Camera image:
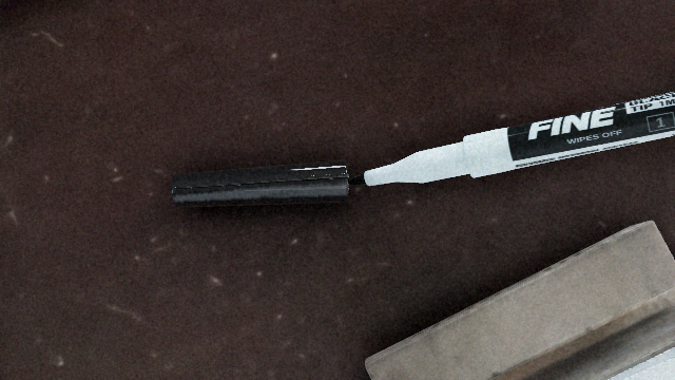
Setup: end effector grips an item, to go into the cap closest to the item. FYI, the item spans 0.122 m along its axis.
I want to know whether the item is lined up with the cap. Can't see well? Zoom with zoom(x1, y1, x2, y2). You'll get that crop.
zoom(330, 130, 450, 250)
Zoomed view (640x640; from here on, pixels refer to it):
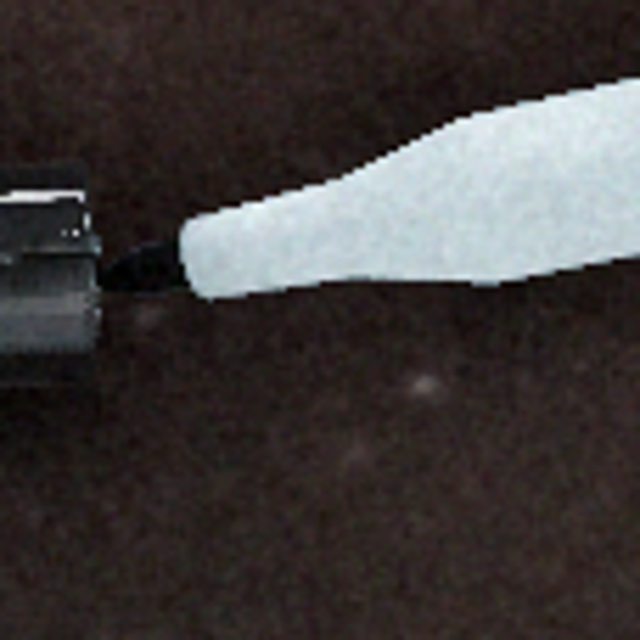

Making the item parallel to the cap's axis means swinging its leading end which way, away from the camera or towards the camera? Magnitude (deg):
towards, 18 deg

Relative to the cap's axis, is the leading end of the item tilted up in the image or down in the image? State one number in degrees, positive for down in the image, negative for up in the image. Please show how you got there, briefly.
Leading end at [96, 281]
20 mm back along its center line: [474, 200]
If it were straight, that would be at [492, 257]
The difference has a component of 57.3 px up in the image
At about 20.08 px/mm, that's 57.3 / 20.08 = 2.9 mm
Its back end leans asin(2.9 / 20) = 8° that way, so its leading end points down in the image
=> 8
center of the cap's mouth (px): [94, 271]
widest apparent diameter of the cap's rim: 180 px
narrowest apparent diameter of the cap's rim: 2 px
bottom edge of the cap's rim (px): [99, 361]
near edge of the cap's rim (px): [93, 271]
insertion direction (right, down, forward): [-1.00, 0.06, 0.02]
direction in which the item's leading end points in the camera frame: [-0.92, 0.19, 0.33]
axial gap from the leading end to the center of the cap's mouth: 0.1 mm
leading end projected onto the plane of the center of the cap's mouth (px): [95, 281]
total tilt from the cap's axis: 20 deg
